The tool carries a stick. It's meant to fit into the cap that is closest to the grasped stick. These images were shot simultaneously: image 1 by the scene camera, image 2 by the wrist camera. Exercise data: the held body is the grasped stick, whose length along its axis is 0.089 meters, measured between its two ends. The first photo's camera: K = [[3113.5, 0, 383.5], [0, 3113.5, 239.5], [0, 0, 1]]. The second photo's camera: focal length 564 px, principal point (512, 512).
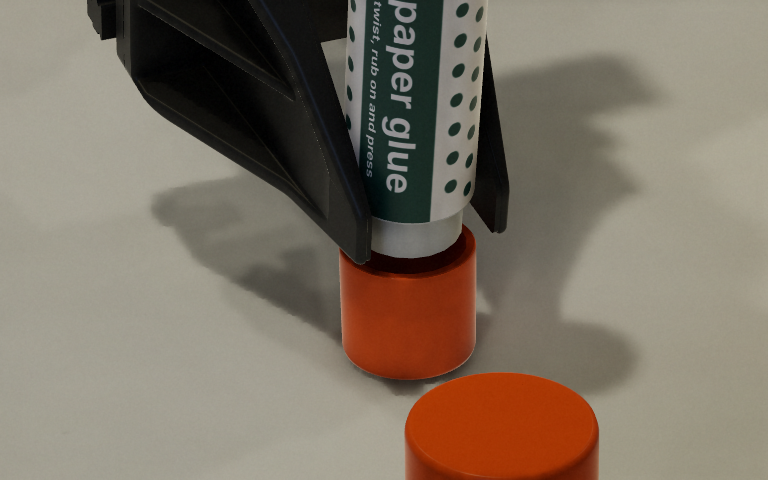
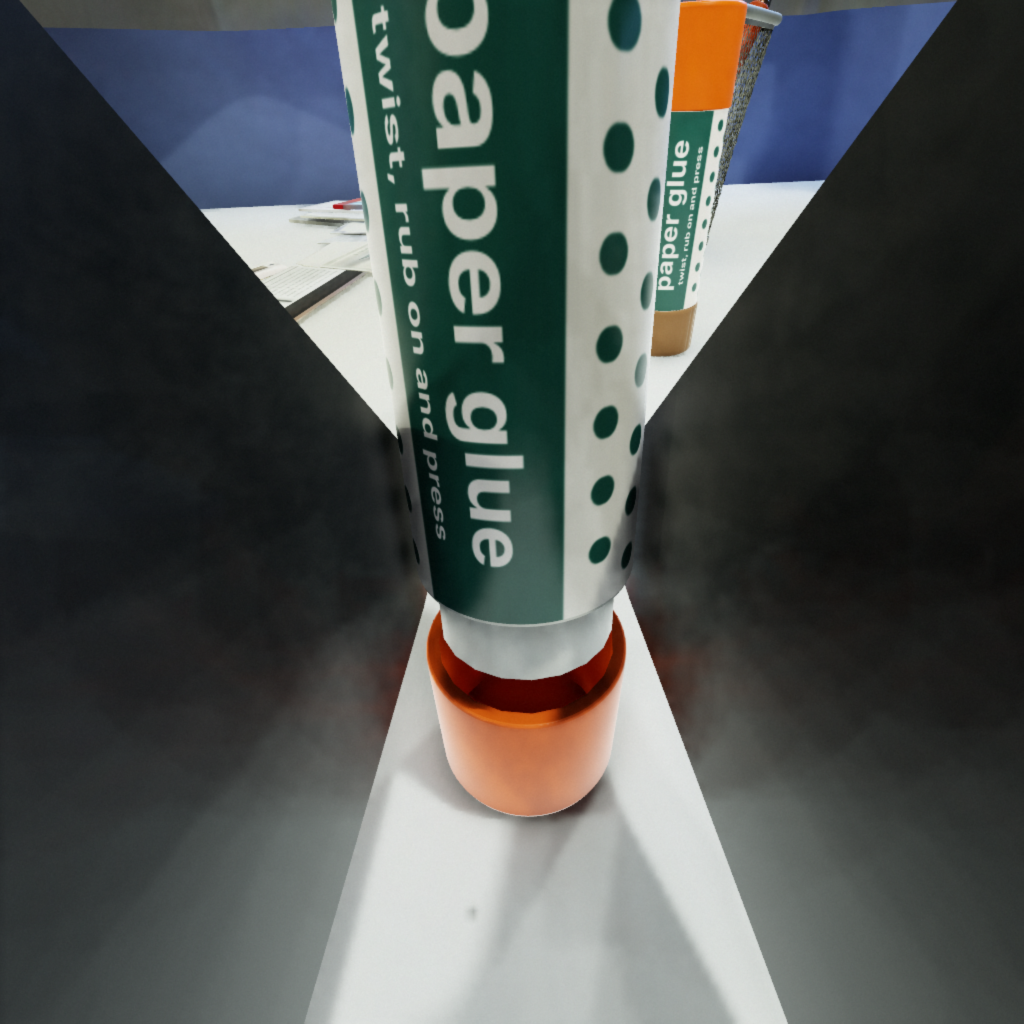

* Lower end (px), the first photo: (405, 223)
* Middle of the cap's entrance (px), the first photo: (407, 243)
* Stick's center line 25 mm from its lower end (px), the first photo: (411, 125)
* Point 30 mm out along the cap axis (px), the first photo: (405, 116)
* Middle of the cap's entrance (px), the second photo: (525, 636)
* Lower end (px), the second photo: (526, 615)
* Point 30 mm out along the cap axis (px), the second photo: (521, 459)
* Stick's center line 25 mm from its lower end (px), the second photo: (520, 449)
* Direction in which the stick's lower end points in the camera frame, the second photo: [0.04, 0.86, 0.50]
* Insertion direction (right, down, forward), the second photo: [0.03, 0.79, 0.61]
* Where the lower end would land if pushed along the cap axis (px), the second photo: (526, 637)
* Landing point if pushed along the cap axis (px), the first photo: (406, 242)
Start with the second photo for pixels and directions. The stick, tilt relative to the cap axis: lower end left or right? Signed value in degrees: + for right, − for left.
1
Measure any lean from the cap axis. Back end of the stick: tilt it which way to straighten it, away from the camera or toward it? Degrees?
Toward the camera, 8°
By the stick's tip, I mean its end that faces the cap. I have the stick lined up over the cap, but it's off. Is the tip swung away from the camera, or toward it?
Toward the camera.
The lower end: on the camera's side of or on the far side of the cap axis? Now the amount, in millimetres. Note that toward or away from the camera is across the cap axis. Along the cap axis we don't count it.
0.2 mm to the camera's side
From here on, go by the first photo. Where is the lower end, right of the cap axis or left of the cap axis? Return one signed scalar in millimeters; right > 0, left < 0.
-0.3
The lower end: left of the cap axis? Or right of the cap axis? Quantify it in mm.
0.3 mm left
